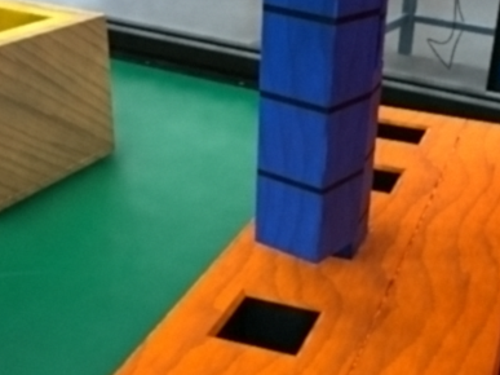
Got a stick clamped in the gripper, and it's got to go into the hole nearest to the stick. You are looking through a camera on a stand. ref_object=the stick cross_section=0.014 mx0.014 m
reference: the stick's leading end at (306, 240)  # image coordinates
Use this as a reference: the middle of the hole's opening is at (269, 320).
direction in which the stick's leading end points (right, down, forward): [-0.08, 0.89, 0.45]
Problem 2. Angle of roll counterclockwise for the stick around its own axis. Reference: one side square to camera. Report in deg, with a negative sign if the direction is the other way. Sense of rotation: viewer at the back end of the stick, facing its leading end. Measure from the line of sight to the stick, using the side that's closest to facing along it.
-33
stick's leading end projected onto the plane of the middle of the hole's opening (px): (303, 297)
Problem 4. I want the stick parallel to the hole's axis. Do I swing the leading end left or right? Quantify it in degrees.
right, 1°
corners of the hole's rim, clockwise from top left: (244, 289), (325, 306), (297, 355), (209, 334)
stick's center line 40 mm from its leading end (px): (321, 21)
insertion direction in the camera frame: [-0.06, 0.87, 0.48]
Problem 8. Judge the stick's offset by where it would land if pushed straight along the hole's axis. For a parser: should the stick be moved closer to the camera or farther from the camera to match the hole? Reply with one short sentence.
It should be moved closer to the camera.
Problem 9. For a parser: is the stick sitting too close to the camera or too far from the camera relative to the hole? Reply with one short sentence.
It is too far from the camera.
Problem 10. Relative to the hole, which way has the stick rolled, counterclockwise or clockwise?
clockwise
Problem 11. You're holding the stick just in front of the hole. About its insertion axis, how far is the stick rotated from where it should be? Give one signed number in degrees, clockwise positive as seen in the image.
+16°
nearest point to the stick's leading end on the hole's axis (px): (271, 261)
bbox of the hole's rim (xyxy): [209, 289, 325, 355]
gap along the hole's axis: 12.5 mm
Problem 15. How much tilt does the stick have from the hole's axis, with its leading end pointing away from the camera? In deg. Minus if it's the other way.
-2
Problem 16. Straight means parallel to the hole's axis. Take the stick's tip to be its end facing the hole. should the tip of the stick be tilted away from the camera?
yes
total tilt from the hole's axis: 2°
